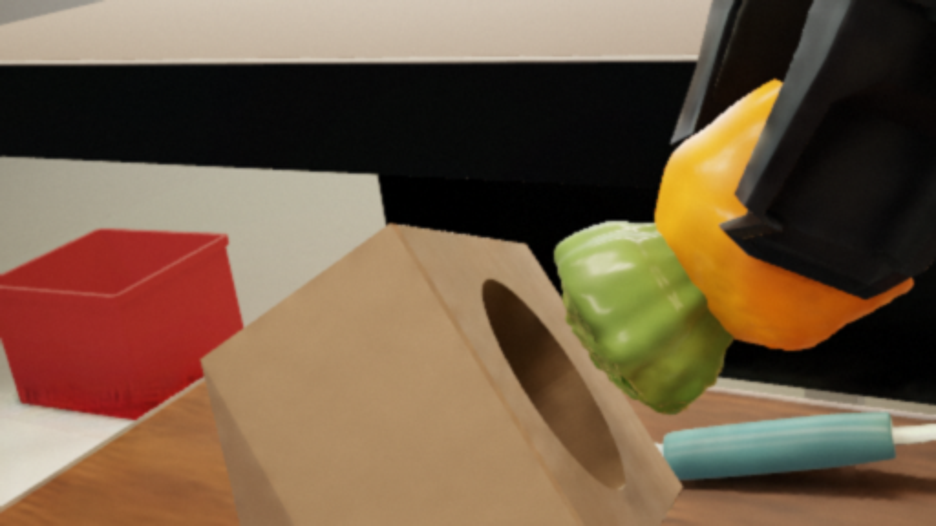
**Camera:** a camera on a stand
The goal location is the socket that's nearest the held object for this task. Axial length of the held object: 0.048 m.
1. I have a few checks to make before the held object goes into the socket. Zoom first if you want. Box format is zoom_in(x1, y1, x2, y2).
zoom_in(450, 156, 820, 526)
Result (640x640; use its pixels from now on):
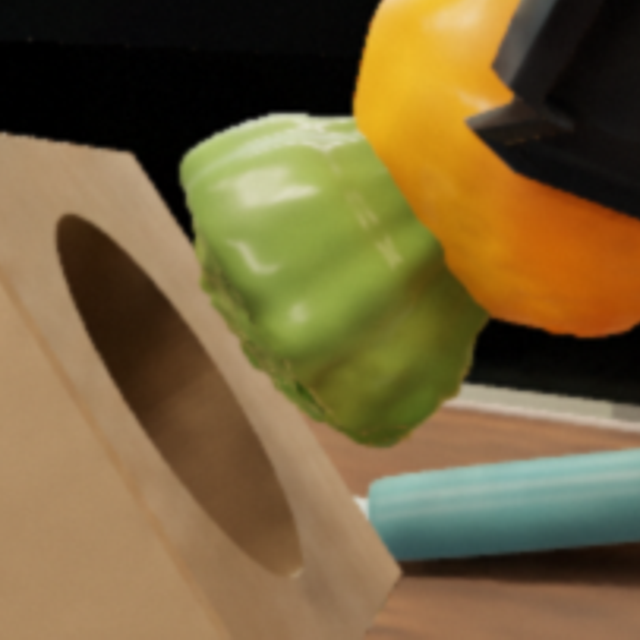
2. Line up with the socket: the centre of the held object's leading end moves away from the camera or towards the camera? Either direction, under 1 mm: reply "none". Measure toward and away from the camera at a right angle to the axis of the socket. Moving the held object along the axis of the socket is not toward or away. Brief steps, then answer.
Leading end at (232, 328), socket at (182, 391)
Gap along the axis ≈ 6.2 mm
Pushed straight in, it lands at (176, 364)
Its miss has a component of 10.0 px away from the camera
Scale that way ≈ 2.45 px/mm
Offset = 10.0 / 2.45 = 4.1 mm
=> Towards
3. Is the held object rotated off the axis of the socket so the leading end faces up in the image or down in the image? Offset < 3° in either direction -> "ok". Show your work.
Leading end at (232, 328)
20 mm back along its center line: (421, 213)
If it were straight, that would be at (417, 208)
The difference has a component of 6.8 px down in the image
At about 11.31 px/mm, that's 6.8 / 11.31 = 0.6 mm
Its rear end leans asin(0.6 / 20) = 2° that way, so its leading end points up in the image
=> ok
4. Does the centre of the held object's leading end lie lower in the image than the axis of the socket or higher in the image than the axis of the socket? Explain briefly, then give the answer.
Leading end at (232, 328), socket at (182, 391)
Gap along the axis ≈ 6.2 mm
Pushed straight in, it lands at (176, 364)
Its miss has a component of 25.7 px up in the image
Scale that way ≈ 11.07 px/mm
Offset = 25.7 / 11.07 = 2.3 mm
=> Higher
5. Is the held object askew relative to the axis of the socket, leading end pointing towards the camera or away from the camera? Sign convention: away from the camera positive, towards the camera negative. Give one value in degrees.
-2
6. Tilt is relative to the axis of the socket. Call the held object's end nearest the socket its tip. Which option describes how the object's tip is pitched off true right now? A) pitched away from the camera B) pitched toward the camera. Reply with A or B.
B
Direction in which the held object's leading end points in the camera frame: [-0.82, 0.53, 0.21]
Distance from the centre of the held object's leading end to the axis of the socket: 4.7 mm
